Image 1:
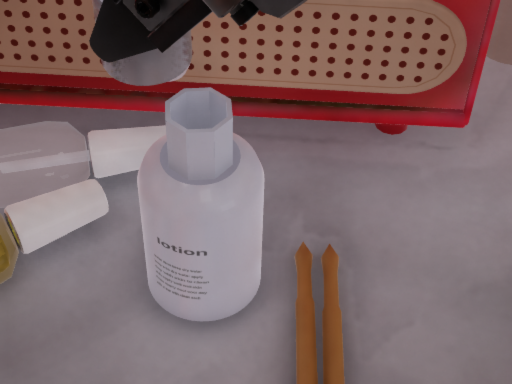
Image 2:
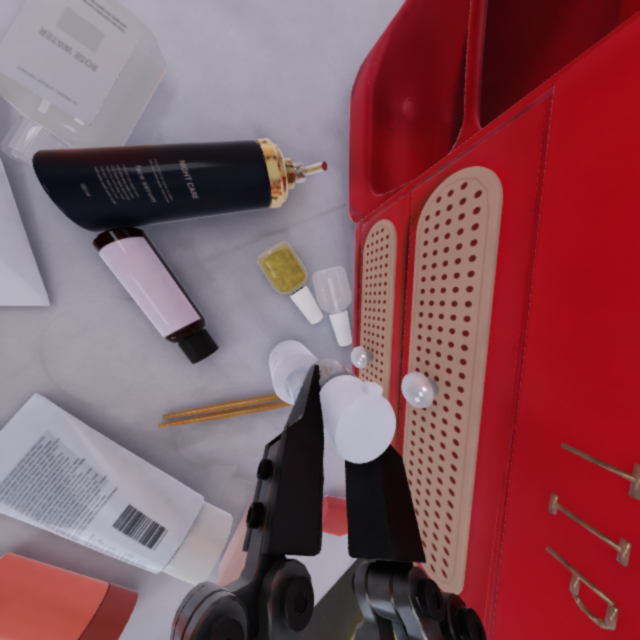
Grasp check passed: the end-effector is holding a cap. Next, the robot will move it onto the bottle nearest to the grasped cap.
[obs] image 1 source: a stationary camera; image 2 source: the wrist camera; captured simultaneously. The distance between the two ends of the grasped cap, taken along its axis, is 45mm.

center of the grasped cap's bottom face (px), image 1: (147, 58)
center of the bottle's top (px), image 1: (198, 109)
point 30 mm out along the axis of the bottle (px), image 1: (195, 22)
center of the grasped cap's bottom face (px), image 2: (324, 380)
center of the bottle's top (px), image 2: (309, 396)
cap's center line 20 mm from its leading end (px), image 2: (338, 397)
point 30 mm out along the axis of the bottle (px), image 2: (325, 426)
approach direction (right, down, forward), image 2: [-0.30, -0.10, 0.95]
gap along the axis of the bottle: 13 mm
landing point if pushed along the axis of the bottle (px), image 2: (317, 372)
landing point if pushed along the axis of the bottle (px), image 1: (150, 95)
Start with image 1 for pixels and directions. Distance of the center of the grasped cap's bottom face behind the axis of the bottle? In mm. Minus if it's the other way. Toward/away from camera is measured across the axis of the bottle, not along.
+7
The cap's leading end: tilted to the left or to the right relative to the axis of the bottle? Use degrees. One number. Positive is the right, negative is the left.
+1
